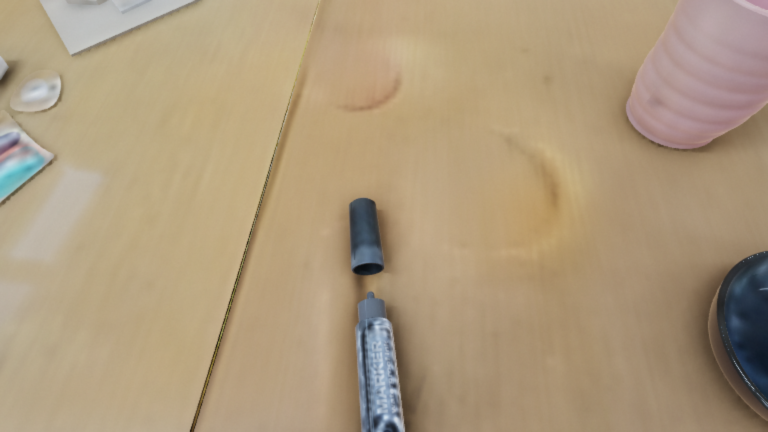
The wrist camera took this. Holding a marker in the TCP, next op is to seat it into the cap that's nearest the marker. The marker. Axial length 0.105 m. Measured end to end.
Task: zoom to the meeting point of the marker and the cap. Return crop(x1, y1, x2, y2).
crop(300, 240, 450, 390)
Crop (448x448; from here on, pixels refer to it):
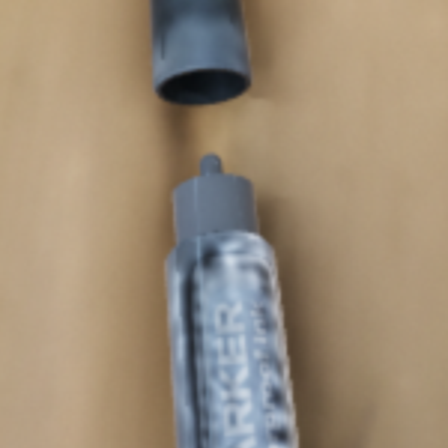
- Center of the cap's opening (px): [203, 87]
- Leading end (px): [210, 154]
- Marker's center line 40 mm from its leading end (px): [230, 378]
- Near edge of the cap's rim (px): [202, 70]
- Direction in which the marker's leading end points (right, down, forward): [-0.10, -0.80, 0.59]
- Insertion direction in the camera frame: [-0.11, -0.86, 0.50]
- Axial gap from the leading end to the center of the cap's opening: 13.4 mm
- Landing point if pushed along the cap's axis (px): [203, 86]
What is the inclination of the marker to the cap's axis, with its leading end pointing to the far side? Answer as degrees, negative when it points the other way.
6
